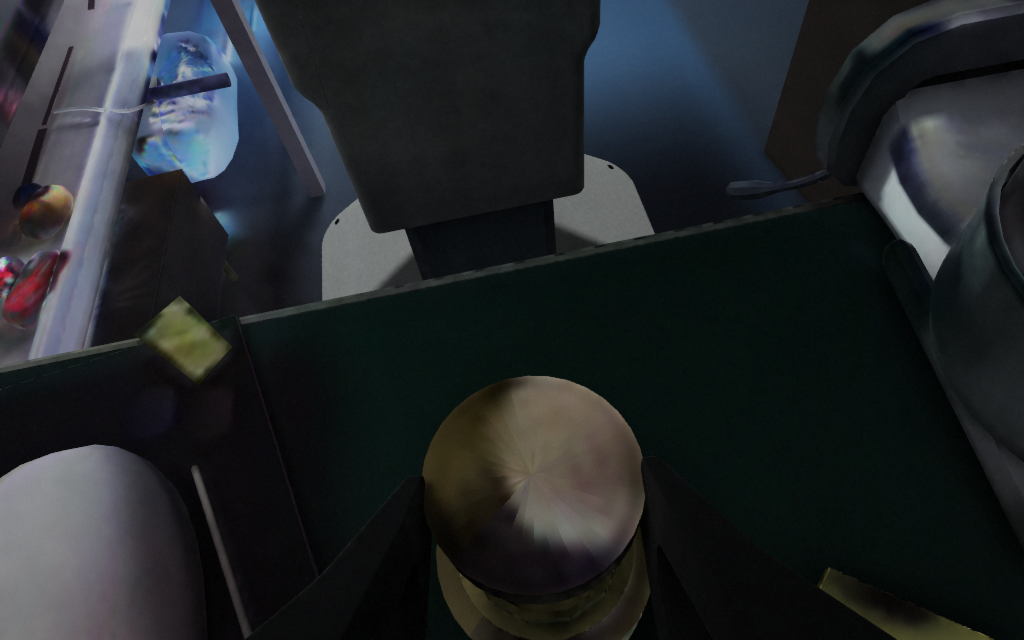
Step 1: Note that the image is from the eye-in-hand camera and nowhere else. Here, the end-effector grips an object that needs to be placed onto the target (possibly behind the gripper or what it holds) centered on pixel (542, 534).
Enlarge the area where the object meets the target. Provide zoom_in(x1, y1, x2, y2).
zoom_in(270, 260, 650, 640)
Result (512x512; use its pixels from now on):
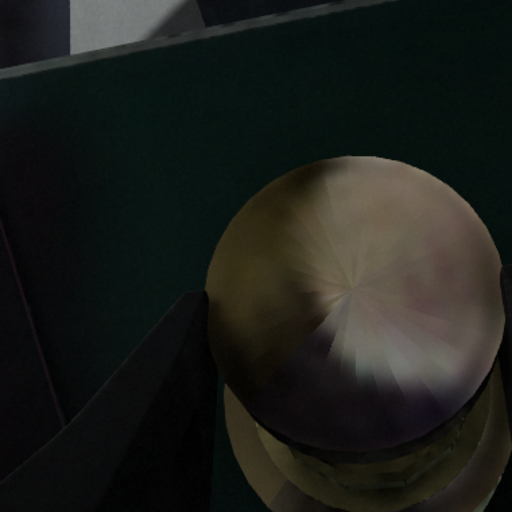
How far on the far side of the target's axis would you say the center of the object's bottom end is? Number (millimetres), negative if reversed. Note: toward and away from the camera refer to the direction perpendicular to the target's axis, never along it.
2.2
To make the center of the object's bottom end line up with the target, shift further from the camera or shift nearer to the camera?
nearer
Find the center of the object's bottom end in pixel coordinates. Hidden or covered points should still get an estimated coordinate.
(357, 310)
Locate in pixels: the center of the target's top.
(367, 370)
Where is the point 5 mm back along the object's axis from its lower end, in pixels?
(354, 297)
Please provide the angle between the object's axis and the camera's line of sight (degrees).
18.8
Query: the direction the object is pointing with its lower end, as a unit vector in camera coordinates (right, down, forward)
[0.10, 0.55, 0.83]
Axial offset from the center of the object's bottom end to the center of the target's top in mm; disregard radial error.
22.8 mm
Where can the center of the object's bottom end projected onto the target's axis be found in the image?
(357, 325)
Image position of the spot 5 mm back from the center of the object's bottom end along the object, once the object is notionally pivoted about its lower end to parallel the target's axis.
(354, 297)
